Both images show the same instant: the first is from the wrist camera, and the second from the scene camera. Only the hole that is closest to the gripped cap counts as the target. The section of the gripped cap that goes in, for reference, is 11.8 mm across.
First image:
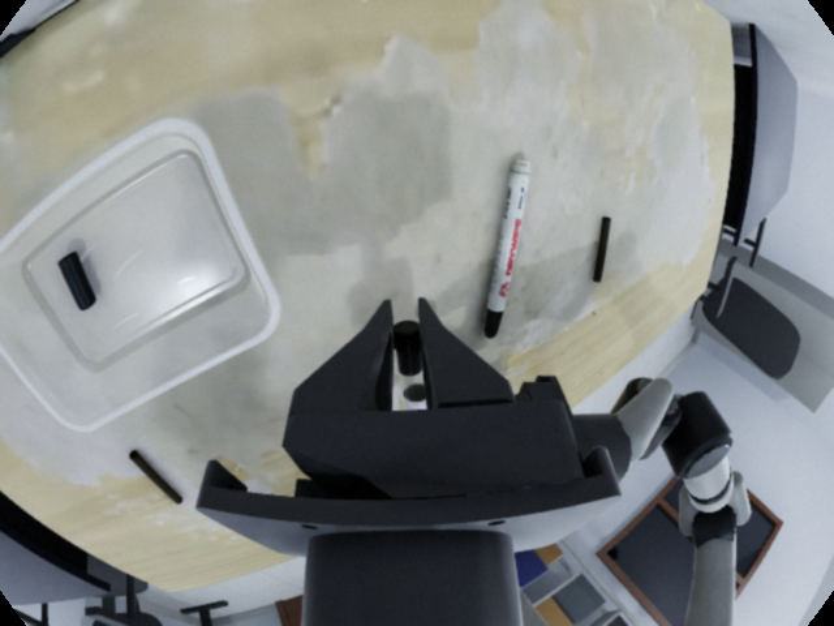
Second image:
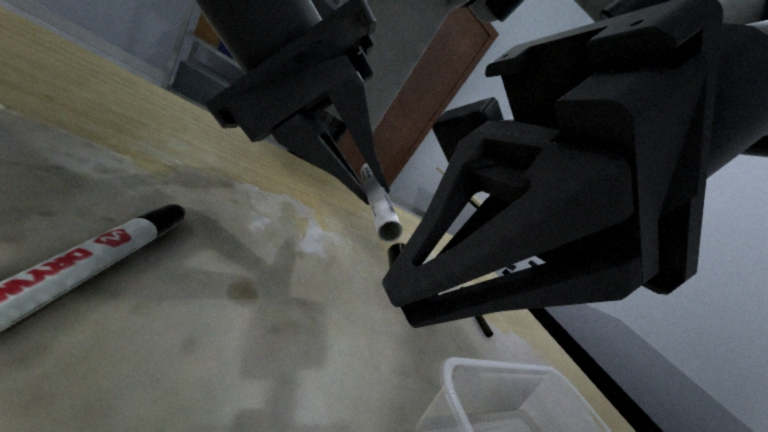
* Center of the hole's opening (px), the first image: (417, 392)
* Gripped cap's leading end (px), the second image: (398, 251)
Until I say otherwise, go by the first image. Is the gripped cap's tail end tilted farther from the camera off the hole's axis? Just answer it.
Yes
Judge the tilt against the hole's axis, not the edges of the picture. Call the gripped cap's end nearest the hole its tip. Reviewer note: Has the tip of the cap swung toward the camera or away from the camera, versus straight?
The tip has swung 5° toward the camera.
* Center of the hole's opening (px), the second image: (390, 231)
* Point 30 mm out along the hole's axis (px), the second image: (402, 267)
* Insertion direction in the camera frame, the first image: [0.07, 0.84, 0.54]
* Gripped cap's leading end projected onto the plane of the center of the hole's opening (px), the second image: (392, 234)
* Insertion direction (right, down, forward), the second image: [-0.17, -0.47, 0.86]
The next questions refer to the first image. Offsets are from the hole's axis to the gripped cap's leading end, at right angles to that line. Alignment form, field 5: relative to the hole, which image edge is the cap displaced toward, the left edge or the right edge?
Left edge
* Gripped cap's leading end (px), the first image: (410, 369)
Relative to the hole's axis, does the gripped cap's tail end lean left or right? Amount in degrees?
1° right
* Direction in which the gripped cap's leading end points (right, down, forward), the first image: [0.07, 0.88, 0.46]
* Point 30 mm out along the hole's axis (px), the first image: (412, 347)
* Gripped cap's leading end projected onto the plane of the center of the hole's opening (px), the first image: (413, 392)
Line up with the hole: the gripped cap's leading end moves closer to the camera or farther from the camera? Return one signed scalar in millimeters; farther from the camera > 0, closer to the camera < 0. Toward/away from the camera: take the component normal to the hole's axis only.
+0.1
